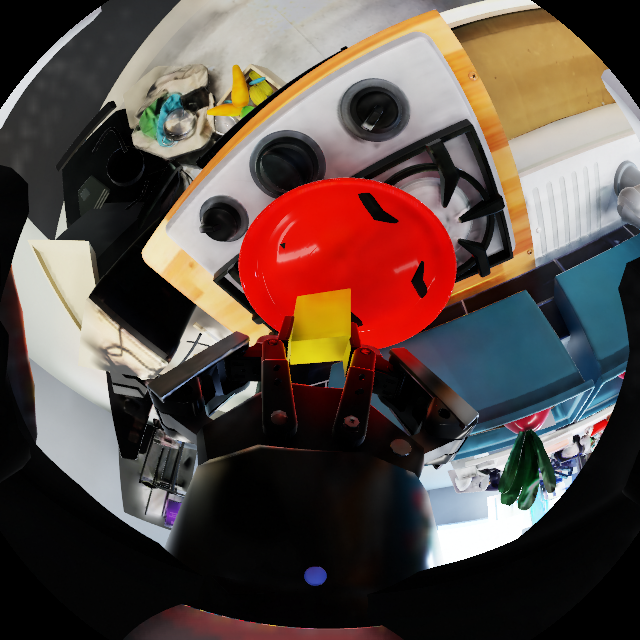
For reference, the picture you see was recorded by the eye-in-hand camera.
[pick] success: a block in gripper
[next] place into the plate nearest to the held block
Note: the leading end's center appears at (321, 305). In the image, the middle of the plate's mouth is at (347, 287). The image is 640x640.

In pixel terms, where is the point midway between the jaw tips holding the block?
(319, 330)
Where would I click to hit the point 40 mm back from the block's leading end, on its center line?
(317, 351)
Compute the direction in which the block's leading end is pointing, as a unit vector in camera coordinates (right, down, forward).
[0.07, -0.76, 0.64]
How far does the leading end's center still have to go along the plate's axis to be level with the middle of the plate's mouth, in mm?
27.9 mm
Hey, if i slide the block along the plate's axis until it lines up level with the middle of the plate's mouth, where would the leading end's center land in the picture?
(324, 281)
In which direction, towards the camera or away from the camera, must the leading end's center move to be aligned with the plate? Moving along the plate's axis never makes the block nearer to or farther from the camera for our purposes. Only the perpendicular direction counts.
Away
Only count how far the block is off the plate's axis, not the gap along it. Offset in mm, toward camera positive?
4.5 mm
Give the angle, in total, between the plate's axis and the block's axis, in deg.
2°
